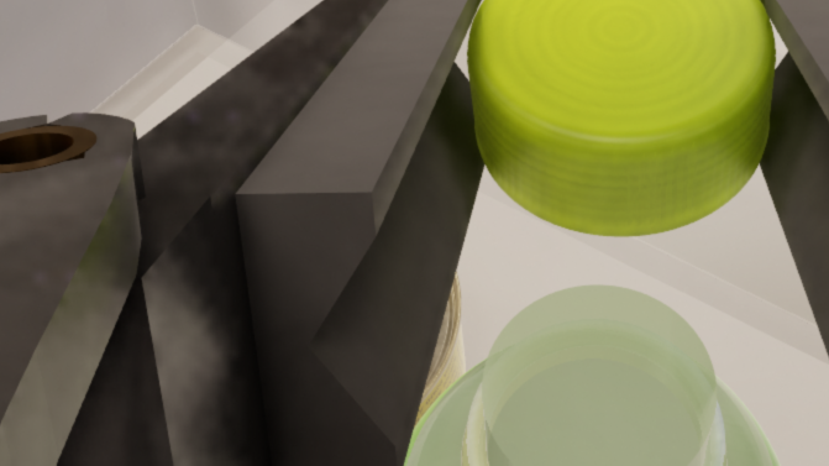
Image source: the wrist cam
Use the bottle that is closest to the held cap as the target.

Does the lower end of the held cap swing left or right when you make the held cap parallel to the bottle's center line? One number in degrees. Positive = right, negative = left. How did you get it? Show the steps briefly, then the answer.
Lower end at (621, 117)
10 mm back along its center line: (621, 49)
If it were straight, that would be at (626, 49)
The difference has a component of 5.8 px left
At about 10.23 px/mm, that's 5.8 / 10.23 = 0.6 mm
Its rear end leans asin(0.6 / 10) = 3° that way, so its lower end points right
Final answer: -3

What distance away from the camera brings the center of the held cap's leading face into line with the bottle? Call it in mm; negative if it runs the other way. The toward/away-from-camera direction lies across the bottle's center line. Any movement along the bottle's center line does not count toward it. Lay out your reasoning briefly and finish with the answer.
Lower end at (621, 117), bottle at (599, 384)
Gap along the axis ≈ 23.1 mm
Pushed straight on, it lands at (611, 244)
Its miss has a component of 140.2 px away from the camera
Scale that way ≈ 7.57 px/mm
Offset = 140.2 / 7.57 = 18.5 mm
Final answer: -18.5

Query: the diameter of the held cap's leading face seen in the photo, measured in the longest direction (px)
293 px

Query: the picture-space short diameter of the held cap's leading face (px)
219 px

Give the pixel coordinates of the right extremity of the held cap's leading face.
(768, 123)

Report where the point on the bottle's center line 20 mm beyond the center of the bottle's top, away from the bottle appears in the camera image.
(607, 284)

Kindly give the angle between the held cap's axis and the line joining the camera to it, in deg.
41 degrees

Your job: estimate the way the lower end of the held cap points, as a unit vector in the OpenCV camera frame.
[0.02, 0.67, 0.74]
